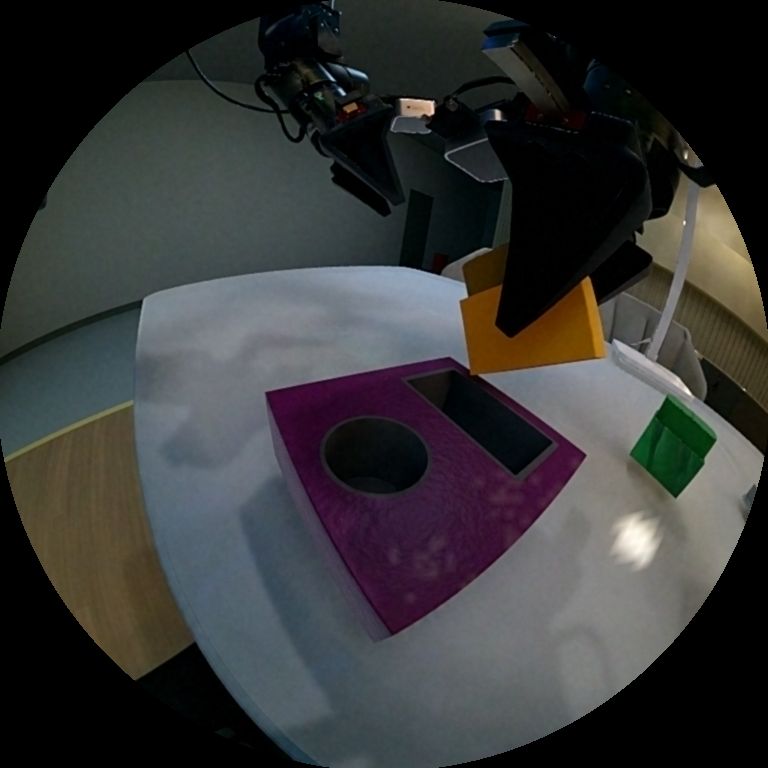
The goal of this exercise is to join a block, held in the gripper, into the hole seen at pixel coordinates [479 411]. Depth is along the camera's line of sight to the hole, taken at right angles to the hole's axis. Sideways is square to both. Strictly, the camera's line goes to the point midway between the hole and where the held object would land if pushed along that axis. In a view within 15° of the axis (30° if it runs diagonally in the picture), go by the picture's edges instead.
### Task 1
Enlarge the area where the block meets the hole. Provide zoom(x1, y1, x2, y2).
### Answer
zoom(350, 200, 720, 570)
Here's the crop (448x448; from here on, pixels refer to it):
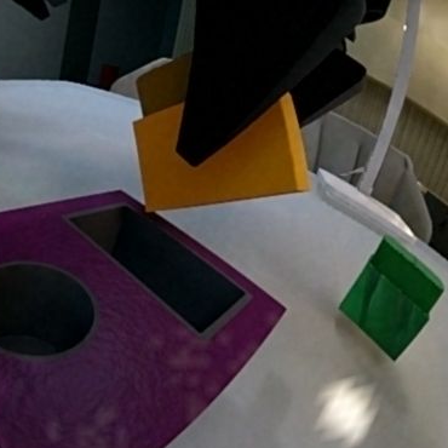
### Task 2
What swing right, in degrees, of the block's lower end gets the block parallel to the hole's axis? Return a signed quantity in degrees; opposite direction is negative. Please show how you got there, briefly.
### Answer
Lower end at x=229, y=201
10 mm back along its center line: x=225, y=175
If it were straight, that would be at x=238, y=178
The difference has a component of 12.6 px left
At about 2.55 px/mm, that's 12.6 / 2.55 = 4.9 mm
Its top leans asin(4.9 / 10) = 29° that way, so its lower end points right
So: -29
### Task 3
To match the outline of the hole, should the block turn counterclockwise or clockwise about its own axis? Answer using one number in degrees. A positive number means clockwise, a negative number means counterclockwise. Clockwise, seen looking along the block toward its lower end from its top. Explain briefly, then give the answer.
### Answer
Across its lower end, its midline runs from x=165, y=210 to x=305, y=190
Matched to the hole, that would run from x=166, y=210 to x=305, y=190
So it's rolled about 1° counterclockwise
So: 1
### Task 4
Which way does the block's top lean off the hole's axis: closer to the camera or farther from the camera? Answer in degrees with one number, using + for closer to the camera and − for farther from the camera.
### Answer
-21
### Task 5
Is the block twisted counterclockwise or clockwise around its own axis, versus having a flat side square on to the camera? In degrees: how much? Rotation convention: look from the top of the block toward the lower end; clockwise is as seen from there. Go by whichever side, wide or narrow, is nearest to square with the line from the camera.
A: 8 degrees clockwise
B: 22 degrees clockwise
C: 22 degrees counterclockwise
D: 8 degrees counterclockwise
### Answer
B
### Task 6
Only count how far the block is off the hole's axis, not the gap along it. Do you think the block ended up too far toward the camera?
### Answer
No
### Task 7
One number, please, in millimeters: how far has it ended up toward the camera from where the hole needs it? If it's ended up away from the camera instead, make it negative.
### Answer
-24.7 mm
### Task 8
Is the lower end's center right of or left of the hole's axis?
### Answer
Right
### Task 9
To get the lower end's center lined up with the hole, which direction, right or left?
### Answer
Left
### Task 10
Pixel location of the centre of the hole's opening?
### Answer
x=156, y=255
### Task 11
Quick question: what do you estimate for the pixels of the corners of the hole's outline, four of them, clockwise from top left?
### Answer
x=67, y=218, x=126, y=205, x=246, y=293, x=200, y=334
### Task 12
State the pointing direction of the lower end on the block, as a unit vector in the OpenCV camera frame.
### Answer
[0.12, 0.99, -0.02]
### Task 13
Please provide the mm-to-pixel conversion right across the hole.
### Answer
2.8
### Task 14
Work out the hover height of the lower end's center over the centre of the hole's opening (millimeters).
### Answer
20.6 mm
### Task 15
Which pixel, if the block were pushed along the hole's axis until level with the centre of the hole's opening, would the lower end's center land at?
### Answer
x=210, y=245
